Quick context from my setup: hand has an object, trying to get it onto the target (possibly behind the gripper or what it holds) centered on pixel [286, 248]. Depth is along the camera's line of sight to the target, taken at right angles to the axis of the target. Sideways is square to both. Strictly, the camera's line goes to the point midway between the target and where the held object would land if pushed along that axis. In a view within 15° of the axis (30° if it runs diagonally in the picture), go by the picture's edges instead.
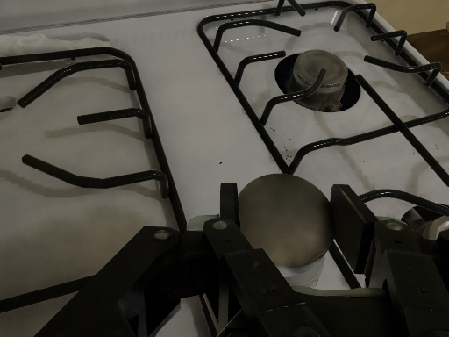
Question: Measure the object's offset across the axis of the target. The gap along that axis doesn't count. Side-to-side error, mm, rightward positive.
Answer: -7.3 mm
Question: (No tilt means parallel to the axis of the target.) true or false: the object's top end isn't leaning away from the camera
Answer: true
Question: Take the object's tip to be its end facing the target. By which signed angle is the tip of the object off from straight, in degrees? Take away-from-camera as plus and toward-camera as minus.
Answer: +5.2°
